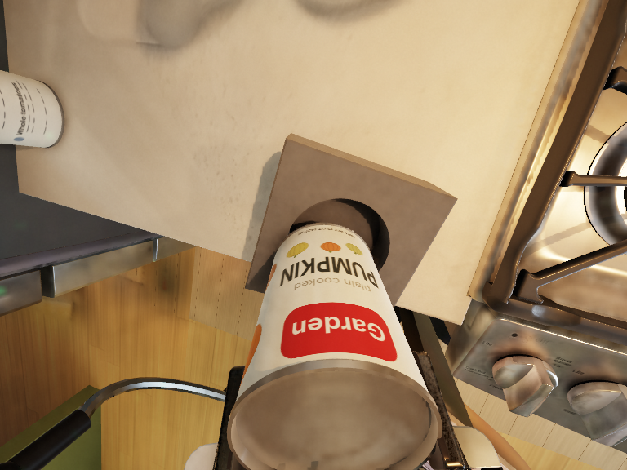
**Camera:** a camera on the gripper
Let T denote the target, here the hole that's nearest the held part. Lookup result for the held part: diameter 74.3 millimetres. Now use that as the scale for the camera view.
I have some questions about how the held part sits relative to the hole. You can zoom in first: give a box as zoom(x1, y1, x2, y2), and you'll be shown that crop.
zoom(130, 90, 490, 450)
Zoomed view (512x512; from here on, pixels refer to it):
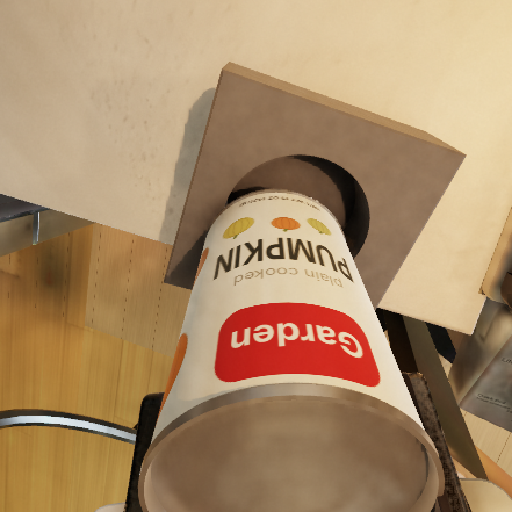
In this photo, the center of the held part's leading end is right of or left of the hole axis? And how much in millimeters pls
13.0 mm left
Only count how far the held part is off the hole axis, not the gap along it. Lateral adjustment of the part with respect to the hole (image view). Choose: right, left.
Right
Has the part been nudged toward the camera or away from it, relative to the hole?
Away from it
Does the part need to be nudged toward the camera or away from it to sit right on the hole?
Toward it
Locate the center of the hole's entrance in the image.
[296, 225]
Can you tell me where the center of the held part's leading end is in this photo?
[274, 254]
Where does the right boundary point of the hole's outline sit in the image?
[369, 216]
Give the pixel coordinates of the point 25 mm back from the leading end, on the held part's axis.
[276, 283]
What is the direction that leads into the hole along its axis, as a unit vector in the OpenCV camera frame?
[-0.01, -0.42, 0.91]
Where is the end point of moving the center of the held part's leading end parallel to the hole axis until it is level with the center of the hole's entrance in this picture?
[274, 251]
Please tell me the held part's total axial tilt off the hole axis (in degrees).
0.5
